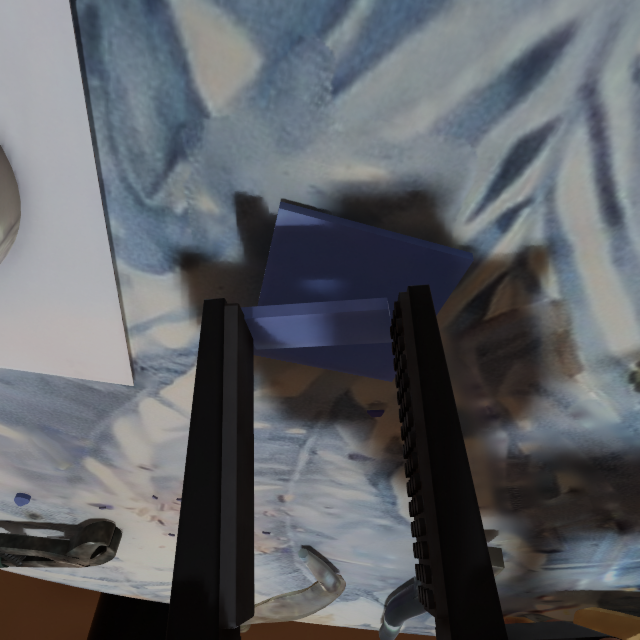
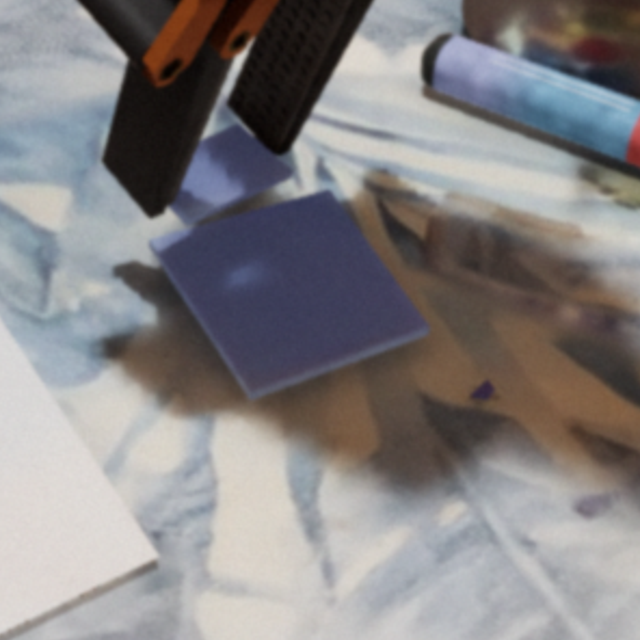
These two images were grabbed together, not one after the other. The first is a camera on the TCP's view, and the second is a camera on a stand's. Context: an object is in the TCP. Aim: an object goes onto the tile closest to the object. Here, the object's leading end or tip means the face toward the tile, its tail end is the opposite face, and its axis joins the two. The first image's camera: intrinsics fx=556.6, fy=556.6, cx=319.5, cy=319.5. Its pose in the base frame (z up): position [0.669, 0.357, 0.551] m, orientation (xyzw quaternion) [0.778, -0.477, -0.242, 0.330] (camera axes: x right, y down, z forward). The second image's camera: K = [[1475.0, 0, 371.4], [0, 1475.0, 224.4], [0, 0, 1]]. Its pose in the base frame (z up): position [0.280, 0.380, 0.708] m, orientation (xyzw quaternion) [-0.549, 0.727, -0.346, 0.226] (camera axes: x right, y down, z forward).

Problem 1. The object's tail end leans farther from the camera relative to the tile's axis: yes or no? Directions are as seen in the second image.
No
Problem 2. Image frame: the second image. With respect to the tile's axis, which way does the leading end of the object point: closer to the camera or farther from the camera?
Farther
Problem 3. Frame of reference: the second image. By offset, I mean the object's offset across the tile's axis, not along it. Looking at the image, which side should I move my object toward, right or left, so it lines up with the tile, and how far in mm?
Right, 19.6 mm
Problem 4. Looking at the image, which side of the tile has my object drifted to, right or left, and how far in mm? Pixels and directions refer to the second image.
Left, 19.6 mm
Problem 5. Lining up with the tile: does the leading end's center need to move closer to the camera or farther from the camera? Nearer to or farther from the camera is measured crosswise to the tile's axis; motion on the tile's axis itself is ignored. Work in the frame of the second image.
Closer
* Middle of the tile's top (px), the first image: (348, 309)
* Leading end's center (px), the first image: (321, 320)
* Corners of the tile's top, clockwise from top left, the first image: (278, 208), (477, 254), (398, 383), (245, 353)
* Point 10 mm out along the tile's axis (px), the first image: (347, 334)
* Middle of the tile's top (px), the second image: (290, 280)
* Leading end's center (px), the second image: (216, 176)
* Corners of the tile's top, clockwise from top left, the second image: (148, 239), (325, 184), (438, 324), (248, 393)
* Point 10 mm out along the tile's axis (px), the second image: (290, 253)
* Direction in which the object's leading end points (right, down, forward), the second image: [-0.33, 0.61, 0.73]
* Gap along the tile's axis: 25.1 mm
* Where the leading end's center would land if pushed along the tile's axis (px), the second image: (217, 247)
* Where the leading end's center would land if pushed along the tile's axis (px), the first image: (326, 252)
